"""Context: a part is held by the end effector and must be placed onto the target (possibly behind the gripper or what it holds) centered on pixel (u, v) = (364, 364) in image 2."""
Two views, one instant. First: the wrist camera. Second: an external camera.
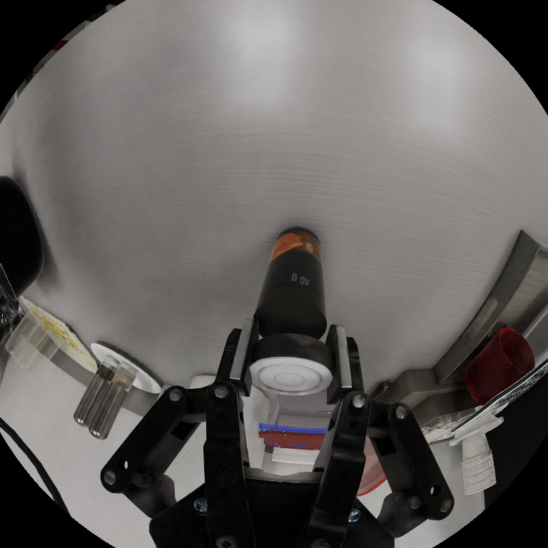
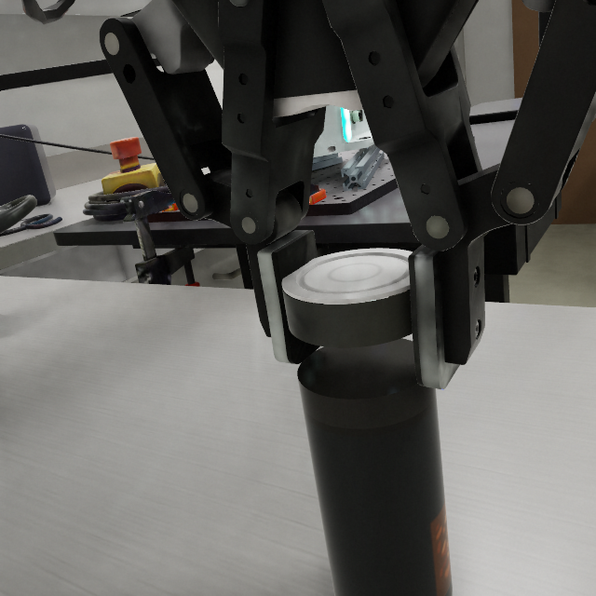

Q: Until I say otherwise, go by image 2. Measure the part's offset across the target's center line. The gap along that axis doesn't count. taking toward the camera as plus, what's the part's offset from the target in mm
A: +5 mm

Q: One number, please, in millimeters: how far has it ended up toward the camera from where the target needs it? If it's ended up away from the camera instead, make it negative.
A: +5 mm

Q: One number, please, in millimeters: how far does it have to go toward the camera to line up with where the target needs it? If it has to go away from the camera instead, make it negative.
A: -5 mm

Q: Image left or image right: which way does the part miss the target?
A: Image right
